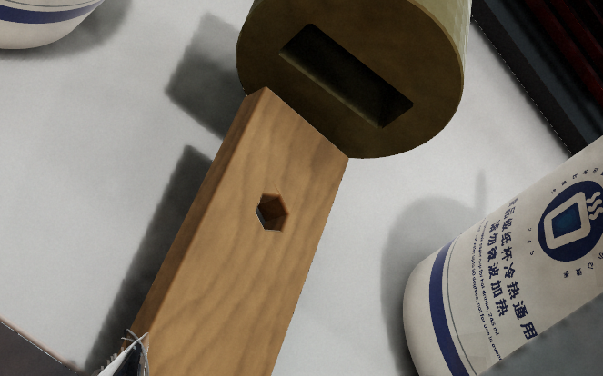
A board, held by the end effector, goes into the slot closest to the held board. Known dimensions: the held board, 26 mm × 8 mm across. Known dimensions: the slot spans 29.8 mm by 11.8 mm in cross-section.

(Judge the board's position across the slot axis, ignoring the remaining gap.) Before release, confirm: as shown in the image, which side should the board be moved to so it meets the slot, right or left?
Right
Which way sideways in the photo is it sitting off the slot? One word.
left
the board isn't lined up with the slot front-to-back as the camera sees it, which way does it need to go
forward, toward the camera
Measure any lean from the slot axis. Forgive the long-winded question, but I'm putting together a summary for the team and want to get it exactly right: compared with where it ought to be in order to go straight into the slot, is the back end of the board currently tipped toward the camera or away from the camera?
Away
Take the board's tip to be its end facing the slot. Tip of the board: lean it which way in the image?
Left
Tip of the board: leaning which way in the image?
Right
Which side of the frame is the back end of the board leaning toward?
Left
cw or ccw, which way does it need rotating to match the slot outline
ccw
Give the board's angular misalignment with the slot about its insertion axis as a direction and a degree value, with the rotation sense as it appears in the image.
clockwise 6.8 deg
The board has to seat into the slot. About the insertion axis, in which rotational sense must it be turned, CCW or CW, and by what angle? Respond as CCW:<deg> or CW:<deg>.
CCW:6.8
